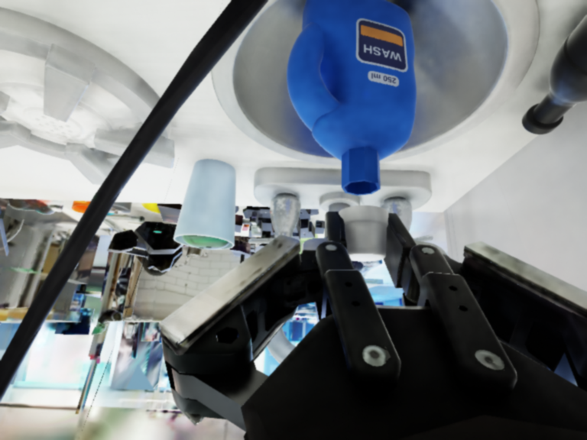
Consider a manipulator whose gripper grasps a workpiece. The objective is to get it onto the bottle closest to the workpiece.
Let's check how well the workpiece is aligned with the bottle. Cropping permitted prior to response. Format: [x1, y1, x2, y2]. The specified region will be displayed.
[290, 150, 430, 290]
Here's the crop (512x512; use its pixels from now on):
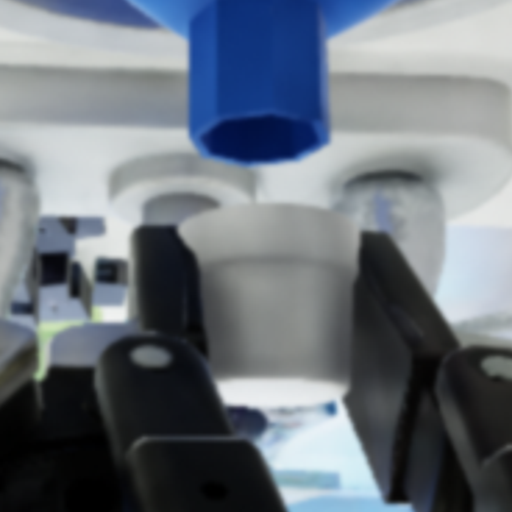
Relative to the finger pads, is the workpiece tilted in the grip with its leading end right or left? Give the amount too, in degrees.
1 degree right
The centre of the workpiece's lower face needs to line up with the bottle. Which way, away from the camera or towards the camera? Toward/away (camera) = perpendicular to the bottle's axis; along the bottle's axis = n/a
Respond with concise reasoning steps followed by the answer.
Leading end at (265, 233), bottle at (259, 140)
Gap along the axis ≈ 13.6 mm
Pushed straight on, it lands at (263, 144)
Its miss has a component of 4.4 px away from the camera
Scale that way ≈ 2.84 px/mm
Offset = 4.4 / 2.84 = 1.5 mm
Answer: towards
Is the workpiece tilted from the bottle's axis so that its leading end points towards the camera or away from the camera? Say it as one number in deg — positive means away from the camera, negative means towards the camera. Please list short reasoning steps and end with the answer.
Leading end at (265, 233)
20 mm back along its center line: (267, 372)
If it were straight, that would be at (268, 371)
The difference has a component of 0.3 px away from the camera
At about 1.68 px/mm, that's 0.3 / 1.68 = 0.2 mm
Its tail end leans asin(0.2 / 20) = 1° that way, so its leading end points towards the camera
Answer: -1
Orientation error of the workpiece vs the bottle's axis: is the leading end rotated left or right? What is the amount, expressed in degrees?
0 degrees
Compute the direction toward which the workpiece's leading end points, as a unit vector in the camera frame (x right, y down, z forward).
[0.05, -0.95, 0.31]
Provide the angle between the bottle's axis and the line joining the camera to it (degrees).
66
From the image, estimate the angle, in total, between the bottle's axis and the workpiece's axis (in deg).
1
